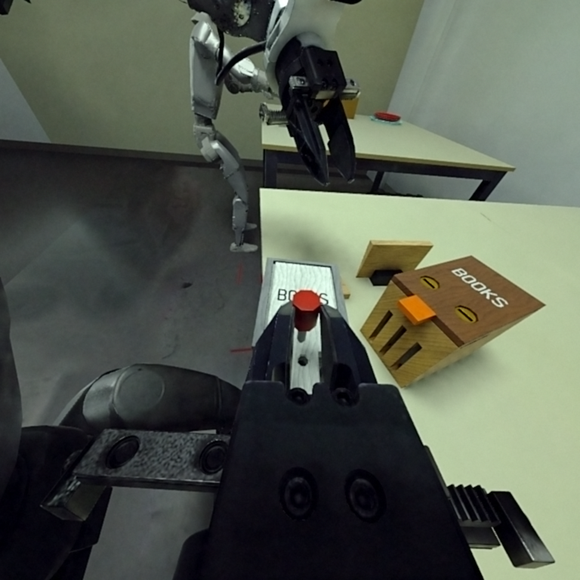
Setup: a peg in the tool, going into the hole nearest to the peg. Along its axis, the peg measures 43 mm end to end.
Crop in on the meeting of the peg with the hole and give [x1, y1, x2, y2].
[260, 290, 360, 390]
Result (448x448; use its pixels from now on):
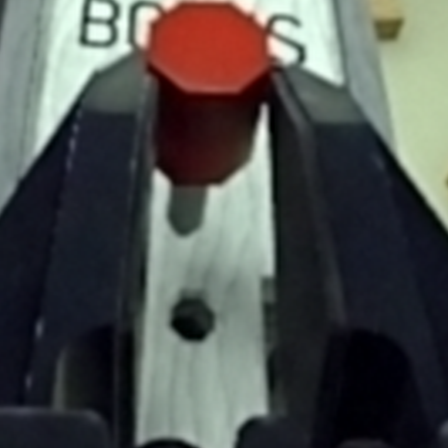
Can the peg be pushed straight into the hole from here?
Not yet. Swing the peg's rear end 4° right, pivoting on its leading end. Shift the peg 5 mm right and 7 mm closer to the camera. Then guide it straight in.
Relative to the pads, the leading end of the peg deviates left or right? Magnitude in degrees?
left, 3°
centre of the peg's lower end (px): (183, 230)
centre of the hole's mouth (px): (193, 316)
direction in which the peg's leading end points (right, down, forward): [-0.04, 0.70, 0.72]
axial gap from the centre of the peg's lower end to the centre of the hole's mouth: 11 mm
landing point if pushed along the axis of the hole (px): (173, 263)
